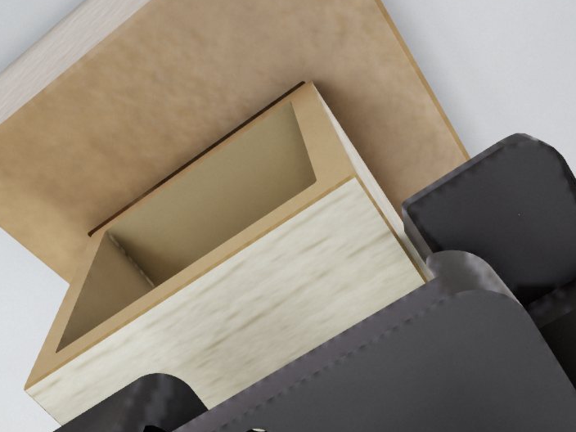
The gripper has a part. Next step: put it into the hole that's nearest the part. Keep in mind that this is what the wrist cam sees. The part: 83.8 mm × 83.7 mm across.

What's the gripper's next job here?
Tilt the part's tail end 2.3 degrees right and 12.5 degrees farther from the camera, pivoting on its leading end. Shift the part 1.2 mm left and 3.9 mm farther from the camera. Then slide it straight in.
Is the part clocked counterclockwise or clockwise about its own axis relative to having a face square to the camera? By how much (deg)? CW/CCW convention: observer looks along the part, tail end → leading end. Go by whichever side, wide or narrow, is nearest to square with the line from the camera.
Counterclockwise, 28.2 degrees
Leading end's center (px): (271, 261)
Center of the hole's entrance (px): (265, 247)
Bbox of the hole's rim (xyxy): [86, 79, 429, 369]
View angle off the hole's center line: 37.3 degrees
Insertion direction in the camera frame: [-0.08, -0.64, 0.76]
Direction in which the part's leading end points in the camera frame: [0.00, -0.47, 0.88]
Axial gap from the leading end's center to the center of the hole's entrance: 13.0 mm
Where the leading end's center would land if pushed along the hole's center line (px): (266, 238)
